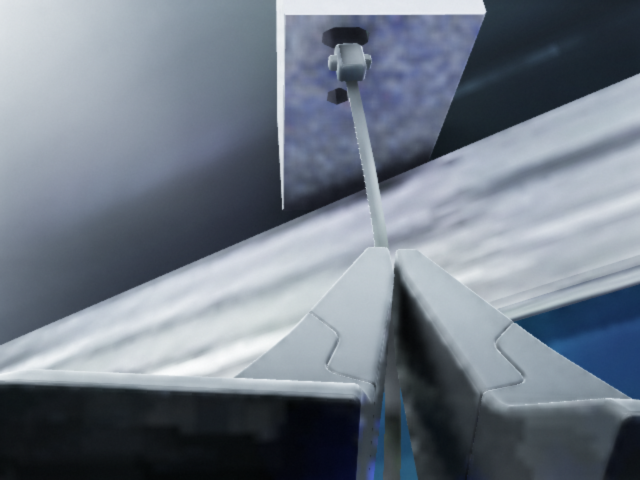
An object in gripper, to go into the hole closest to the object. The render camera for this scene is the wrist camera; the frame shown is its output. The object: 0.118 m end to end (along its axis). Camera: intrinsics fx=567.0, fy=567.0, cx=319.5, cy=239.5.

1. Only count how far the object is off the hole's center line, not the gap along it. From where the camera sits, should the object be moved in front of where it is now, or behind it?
behind

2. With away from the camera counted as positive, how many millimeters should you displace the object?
2 mm

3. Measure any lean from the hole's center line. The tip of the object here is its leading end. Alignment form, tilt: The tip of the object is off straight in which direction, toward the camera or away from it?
The tip is off straight by 4° away from the camera.

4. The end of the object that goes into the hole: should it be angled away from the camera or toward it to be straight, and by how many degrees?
Toward the camera, 4°
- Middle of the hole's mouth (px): (345, 38)
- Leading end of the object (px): (347, 49)
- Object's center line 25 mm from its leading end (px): (357, 120)
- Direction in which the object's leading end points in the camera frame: [-0.07, -0.85, 0.53]
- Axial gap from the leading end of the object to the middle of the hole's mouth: 6 mm
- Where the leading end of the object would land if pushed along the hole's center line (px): (345, 34)
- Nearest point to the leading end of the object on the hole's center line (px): (347, 54)
